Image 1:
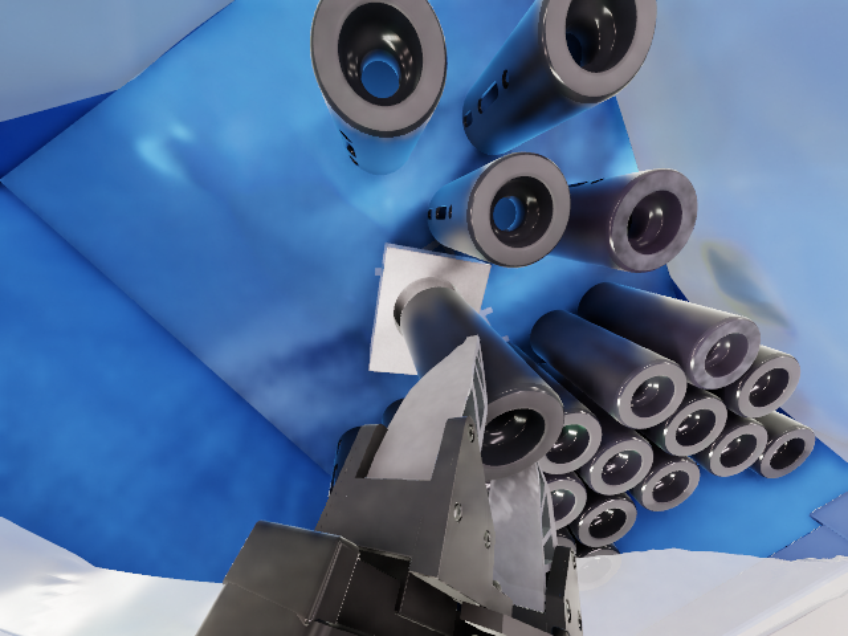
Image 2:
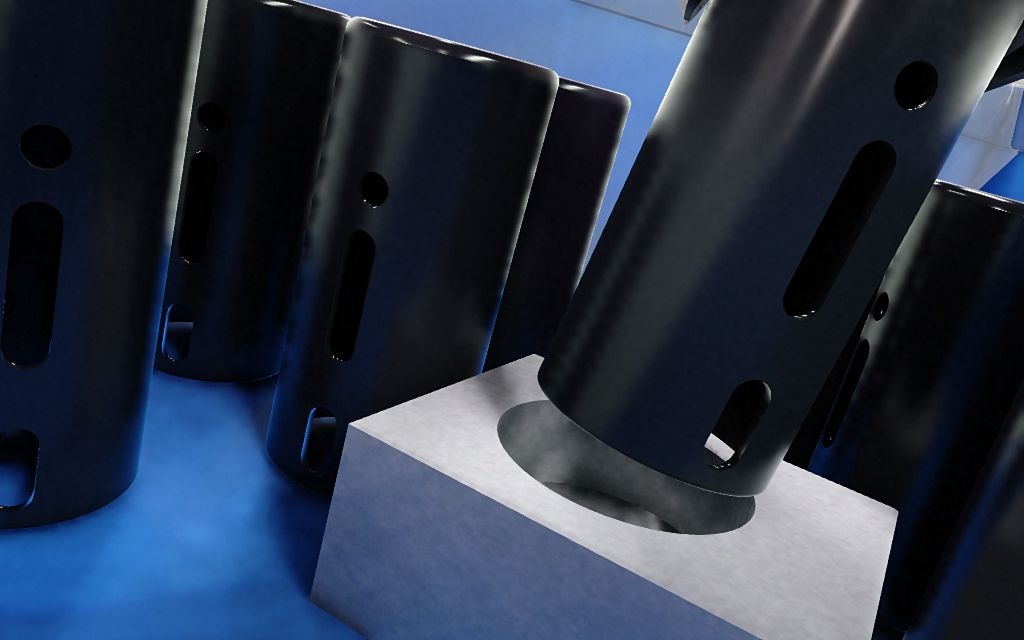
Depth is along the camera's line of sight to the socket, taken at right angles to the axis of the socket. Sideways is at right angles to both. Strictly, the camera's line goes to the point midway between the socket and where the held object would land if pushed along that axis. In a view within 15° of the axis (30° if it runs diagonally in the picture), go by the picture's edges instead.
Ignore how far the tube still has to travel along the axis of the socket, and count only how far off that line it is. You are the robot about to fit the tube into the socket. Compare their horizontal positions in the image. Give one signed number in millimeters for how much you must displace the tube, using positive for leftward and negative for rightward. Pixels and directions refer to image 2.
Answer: +2.7 mm
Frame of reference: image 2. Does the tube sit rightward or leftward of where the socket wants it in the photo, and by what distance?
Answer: Rightward, 2.7 mm
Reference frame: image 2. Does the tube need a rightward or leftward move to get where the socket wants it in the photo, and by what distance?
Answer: Leftward, 2.7 mm
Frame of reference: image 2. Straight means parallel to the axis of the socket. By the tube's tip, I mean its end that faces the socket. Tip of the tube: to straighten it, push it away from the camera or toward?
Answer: Away
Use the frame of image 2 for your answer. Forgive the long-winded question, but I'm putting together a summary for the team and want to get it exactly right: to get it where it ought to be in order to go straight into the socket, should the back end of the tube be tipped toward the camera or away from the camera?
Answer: Toward
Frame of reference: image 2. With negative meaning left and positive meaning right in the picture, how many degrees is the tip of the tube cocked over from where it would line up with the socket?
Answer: -8°
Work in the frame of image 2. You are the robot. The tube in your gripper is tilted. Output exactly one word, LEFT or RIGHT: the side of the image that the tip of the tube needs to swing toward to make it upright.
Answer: RIGHT
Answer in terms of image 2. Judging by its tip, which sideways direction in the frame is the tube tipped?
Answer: Left
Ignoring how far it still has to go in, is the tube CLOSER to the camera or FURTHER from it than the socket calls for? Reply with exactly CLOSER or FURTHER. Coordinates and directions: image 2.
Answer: FURTHER
